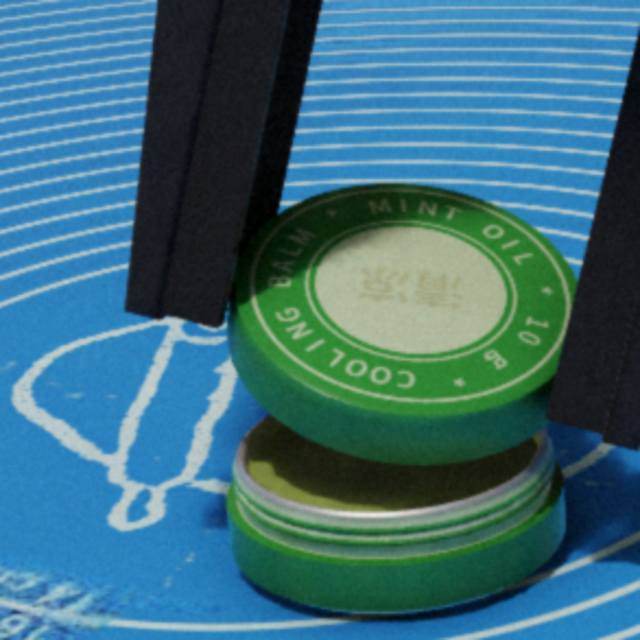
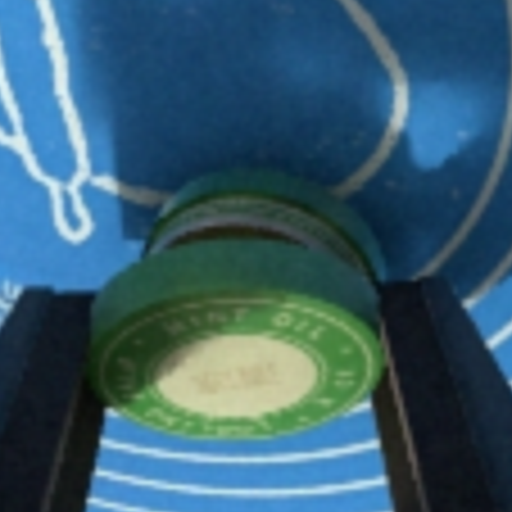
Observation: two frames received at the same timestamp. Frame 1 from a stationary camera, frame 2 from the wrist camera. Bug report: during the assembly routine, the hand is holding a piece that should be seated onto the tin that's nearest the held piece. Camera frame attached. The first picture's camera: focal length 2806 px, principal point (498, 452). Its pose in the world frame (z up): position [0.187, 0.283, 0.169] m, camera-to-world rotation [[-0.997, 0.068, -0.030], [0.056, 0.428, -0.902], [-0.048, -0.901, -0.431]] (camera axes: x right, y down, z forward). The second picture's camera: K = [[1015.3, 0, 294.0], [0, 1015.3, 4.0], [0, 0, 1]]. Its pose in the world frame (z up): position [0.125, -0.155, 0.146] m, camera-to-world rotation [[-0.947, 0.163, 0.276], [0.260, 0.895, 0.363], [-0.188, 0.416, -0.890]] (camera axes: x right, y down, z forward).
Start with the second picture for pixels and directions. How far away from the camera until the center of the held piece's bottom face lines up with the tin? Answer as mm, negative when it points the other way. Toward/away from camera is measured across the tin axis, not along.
8
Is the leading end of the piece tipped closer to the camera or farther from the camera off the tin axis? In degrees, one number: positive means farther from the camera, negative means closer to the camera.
-13
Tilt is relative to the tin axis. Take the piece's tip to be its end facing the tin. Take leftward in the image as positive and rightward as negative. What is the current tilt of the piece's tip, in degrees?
17°
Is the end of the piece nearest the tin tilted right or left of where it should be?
left
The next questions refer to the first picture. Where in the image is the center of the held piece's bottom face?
(404, 340)
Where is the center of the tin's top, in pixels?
(391, 443)
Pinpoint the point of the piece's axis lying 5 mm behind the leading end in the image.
(408, 311)
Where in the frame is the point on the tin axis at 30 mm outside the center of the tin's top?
(376, 226)
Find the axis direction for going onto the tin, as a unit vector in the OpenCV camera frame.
[0.05, 0.90, 0.43]
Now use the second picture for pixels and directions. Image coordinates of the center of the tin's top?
(250, 317)
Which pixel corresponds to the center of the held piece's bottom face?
(236, 325)
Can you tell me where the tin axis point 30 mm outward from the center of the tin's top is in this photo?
(204, 460)
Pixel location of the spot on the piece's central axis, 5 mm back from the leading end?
(236, 354)
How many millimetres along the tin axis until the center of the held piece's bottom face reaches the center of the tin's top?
11 mm
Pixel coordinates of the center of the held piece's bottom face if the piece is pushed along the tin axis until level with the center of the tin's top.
(252, 279)
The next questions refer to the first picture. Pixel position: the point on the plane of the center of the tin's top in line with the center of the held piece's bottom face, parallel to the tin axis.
(410, 416)
